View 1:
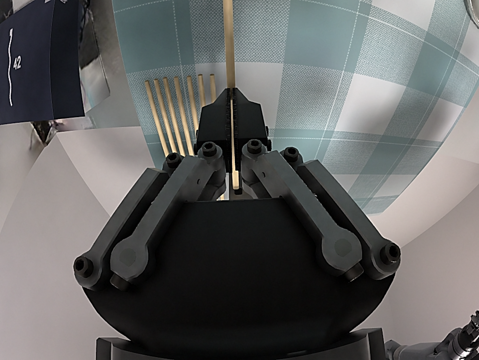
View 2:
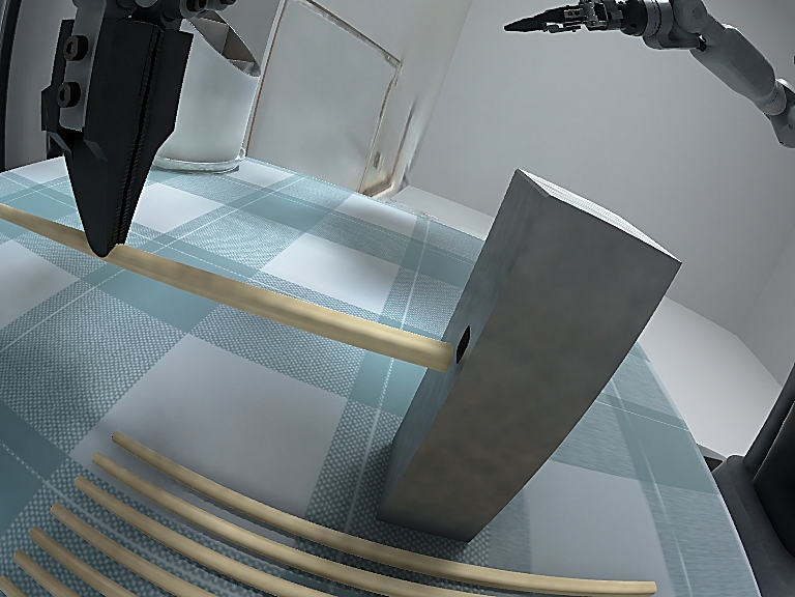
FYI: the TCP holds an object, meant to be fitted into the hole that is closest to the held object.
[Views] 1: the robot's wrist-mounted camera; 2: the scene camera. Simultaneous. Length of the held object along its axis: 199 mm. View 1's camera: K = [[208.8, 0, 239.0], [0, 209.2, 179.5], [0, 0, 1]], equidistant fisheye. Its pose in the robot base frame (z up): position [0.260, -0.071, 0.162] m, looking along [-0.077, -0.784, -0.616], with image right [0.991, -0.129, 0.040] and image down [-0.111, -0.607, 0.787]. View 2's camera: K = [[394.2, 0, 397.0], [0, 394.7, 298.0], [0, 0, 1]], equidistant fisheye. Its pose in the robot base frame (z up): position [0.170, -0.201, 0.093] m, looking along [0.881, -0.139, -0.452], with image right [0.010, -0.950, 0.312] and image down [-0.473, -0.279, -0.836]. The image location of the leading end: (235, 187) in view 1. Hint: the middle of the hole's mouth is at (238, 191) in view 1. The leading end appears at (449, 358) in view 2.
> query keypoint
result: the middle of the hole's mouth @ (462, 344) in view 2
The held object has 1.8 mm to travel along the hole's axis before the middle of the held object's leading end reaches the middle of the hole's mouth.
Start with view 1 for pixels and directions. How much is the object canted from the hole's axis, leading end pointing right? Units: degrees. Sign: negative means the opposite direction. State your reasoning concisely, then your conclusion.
Leading end at (235, 187)
50 mm back along its center line: (233, 145)
If it were straight, that would be at (235, 148)
The difference has a component of 1.4 px left
At about 1.31 px/mm, that's 1.4 / 1.31 = 1.1 mm
Its back end leans asin(1.1 / 50) = 1° that way, so its leading end points right
So: 1
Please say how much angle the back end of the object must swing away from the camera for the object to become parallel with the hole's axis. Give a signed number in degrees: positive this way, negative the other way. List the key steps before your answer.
If it were straight, the object would be seen about 36° from end-on
It's seen about 39° from end-on
Its back end leans 39 - 36 = 3° away from the camera, so its leading end points towards the camera
So: -3
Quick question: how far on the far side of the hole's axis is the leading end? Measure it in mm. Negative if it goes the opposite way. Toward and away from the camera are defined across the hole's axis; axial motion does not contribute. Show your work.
View 1: leading end at (235, 187), hole at (238, 191)
View 2: leading end at (449, 358), hole at (462, 344)
Let g be the gap along the axis, d the offset away from view 1's camera, and s the offset to the right in view 1
s ≈ -2.2 mm
In view 1 it looks 3.7 mm out along the axis: 0.57 g + 0.82 d + 0.01 s = 3.7
In view 2 it looks 1.8 mm out along the axis: 0.98 g + 0.11 d + 0.18 s = 1.8
Solving: g = 1.9 mm, d = 3.2 mm
So: 3.2
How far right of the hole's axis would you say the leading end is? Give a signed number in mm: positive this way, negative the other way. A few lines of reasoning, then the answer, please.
Leading end at (235, 187), hole at (238, 191)
Gap along the axis ≈ 1.8 mm
Pushed straight in, it lands at (235, 188)
Its miss has a component of 2.4 px left
Scale that way ≈ 1.06 px/mm
Offset = 2.4 / 1.06 = 2.3 mm
So: -2.3
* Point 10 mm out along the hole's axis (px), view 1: (238, 184)
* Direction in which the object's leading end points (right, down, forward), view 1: [0.02, 0.66, 0.75]
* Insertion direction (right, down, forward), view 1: [0.00, 0.62, 0.79]
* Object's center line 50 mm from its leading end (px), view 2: (242, 296)
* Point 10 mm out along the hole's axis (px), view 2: (421, 330)
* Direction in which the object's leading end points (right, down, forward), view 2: [0.96, 0.28, 0.01]
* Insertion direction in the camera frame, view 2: [0.94, 0.34, 0.02]
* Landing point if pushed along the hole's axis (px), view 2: (457, 361)
